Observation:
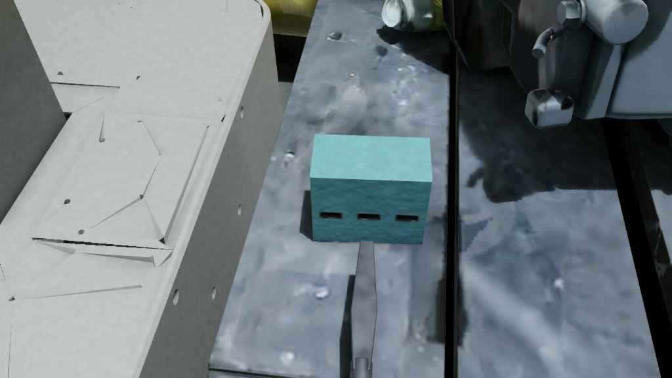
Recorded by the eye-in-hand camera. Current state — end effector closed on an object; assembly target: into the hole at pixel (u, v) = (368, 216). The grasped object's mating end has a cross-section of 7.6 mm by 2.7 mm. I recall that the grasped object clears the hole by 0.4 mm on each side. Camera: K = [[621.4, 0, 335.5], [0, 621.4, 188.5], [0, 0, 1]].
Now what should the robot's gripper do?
Shift the object 0.5 mm right and 8.6 mm away from the camera. Then guide it straight in.

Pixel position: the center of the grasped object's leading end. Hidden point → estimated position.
(366, 241)

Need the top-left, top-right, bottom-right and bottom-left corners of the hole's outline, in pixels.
(358, 213), (379, 214), (379, 220), (358, 219)

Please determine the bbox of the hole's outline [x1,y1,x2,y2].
[358, 213, 379, 220]

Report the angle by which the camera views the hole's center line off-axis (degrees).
49 degrees

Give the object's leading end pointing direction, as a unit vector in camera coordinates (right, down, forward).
[0.07, -0.74, 0.67]

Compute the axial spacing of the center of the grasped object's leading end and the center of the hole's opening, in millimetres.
19.3 mm

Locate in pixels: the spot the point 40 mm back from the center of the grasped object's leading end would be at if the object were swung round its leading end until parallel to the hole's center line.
(364, 337)

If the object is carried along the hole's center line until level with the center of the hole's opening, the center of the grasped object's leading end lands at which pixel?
(367, 202)
